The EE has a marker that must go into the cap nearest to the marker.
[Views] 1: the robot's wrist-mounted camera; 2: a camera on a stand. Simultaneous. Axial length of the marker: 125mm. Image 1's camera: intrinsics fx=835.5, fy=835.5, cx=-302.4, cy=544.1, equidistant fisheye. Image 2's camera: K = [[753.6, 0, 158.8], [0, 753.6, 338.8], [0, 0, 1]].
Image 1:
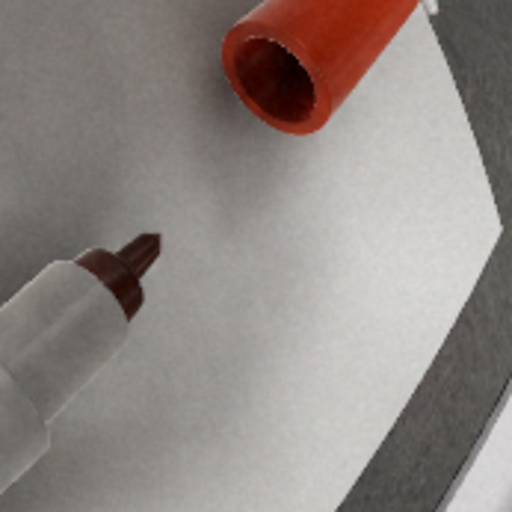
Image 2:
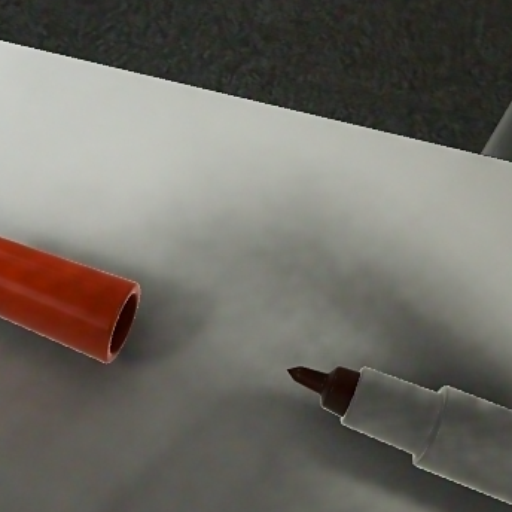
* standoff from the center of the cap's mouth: 31 mm

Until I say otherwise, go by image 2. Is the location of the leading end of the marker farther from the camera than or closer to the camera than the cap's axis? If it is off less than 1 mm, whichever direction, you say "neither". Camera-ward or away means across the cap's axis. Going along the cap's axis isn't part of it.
closer

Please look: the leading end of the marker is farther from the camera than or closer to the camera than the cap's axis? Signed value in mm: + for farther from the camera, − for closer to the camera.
-3

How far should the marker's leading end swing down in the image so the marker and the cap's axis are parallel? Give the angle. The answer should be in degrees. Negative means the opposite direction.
0.4
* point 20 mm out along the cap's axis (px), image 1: (189, 164)
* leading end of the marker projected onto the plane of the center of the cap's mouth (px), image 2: (126, 308)
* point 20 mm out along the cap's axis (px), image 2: (222, 362)
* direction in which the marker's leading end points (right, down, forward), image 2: [-0.92, -0.36, 0.16]
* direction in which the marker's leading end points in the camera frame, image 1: [0.73, -0.67, -0.12]
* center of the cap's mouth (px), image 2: (124, 324)
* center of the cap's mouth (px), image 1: (273, 81)
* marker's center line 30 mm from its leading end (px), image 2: (451, 433)

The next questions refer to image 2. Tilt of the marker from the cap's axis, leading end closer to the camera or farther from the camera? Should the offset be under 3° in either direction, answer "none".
none
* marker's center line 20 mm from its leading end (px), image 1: (39, 350)
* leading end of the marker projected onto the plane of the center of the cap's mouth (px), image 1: (302, 88)
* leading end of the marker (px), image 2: (286, 369)
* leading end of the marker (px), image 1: (161, 232)
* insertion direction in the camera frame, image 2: [-0.92, -0.36, 0.16]
